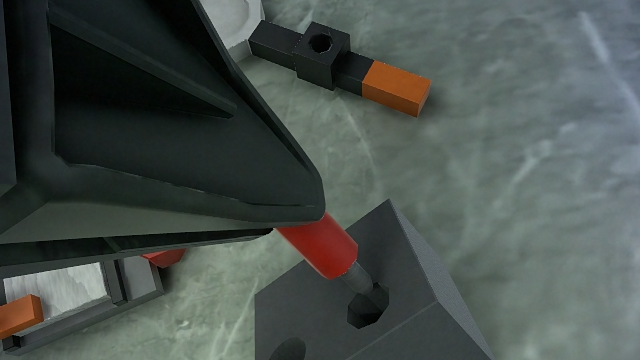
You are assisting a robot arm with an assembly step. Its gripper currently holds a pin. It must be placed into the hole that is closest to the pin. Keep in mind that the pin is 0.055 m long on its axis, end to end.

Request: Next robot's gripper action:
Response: Move the pin 3 mm toward the bottom of the picture and 2 mm to the near side. Then guide it straight in.
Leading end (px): [368, 289]
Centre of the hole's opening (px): [367, 304]
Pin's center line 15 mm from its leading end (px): [335, 256]
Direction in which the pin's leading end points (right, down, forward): [0.62, 0.68, 0.40]
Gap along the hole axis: 2 mm
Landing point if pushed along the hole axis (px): [372, 293]
